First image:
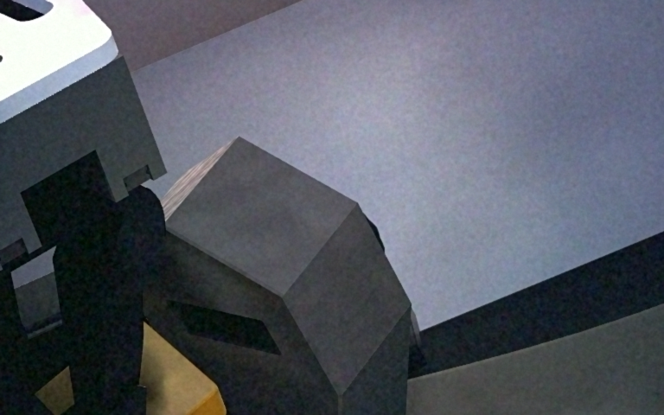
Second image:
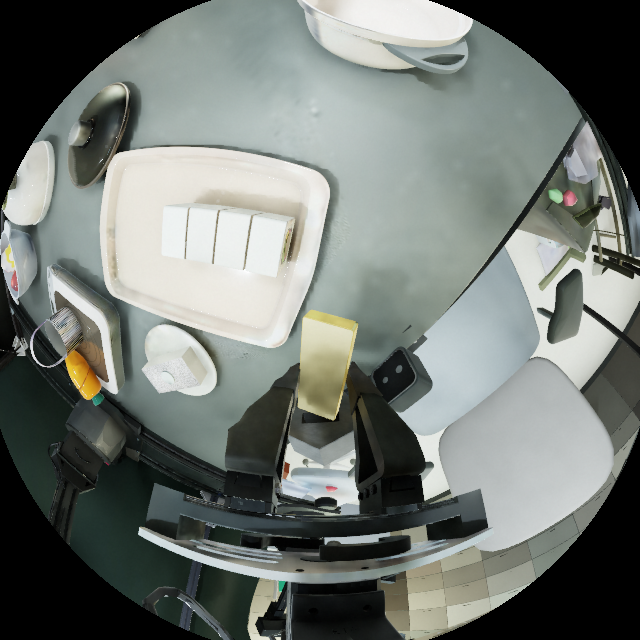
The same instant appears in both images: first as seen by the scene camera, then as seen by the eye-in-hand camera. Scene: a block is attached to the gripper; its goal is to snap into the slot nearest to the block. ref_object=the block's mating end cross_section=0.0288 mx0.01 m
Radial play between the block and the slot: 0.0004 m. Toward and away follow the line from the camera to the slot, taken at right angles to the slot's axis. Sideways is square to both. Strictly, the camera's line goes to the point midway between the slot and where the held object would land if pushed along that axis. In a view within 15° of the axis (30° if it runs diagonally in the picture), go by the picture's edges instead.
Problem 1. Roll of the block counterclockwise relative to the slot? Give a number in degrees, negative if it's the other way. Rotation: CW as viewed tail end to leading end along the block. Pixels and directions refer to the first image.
-19
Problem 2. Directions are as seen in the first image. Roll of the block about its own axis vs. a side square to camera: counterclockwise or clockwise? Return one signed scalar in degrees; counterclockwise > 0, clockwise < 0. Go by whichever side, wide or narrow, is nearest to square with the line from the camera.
+34
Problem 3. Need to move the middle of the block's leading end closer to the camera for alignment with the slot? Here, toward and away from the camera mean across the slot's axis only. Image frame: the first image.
No
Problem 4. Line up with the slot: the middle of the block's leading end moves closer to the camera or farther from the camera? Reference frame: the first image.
Farther
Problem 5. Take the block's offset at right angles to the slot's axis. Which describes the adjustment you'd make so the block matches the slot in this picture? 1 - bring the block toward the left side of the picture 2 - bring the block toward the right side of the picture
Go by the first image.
2
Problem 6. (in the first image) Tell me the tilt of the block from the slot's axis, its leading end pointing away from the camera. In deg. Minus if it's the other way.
-10
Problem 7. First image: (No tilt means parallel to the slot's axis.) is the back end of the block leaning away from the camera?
yes
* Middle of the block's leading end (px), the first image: (181, 361)
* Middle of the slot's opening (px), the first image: (222, 327)
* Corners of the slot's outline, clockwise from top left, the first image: (163, 298), (262, 320), (283, 356), (185, 333)
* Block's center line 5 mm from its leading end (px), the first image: (163, 376)
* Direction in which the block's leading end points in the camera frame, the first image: [0.73, -0.61, 0.31]
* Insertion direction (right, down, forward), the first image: [0.55, -0.68, 0.48]
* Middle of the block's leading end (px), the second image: (318, 409)
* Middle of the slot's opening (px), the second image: (320, 417)
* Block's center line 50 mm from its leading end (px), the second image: (325, 358)
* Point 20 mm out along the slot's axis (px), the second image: (316, 400)
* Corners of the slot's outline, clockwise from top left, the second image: (302, 413), (339, 410), (339, 421), (301, 423)
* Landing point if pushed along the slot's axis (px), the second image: (320, 419)
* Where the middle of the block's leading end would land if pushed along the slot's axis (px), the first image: (216, 318)
